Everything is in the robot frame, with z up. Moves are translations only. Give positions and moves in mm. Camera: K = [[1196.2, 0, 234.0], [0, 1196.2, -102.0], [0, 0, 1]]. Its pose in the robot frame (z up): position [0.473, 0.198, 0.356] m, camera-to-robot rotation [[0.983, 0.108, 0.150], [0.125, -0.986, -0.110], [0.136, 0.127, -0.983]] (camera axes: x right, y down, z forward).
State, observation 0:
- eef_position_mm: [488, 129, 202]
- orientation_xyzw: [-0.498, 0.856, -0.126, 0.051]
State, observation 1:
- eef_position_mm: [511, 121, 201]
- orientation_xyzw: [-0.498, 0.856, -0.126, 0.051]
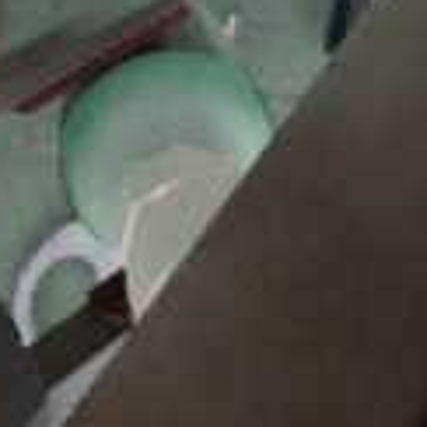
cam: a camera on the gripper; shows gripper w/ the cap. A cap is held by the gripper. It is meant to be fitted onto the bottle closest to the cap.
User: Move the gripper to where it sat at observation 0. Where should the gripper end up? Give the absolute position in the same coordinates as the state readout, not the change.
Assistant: [488, 129, 202]
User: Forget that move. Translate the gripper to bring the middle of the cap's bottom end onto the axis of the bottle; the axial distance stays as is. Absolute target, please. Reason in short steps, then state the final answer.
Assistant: Now at [511, 121, 201]
Move by [-3, -4, 0]
x: 511 - 3 = 508
y: 121 - 4 = 117
z: 201 + 0 = 201
So: [508, 117, 201]
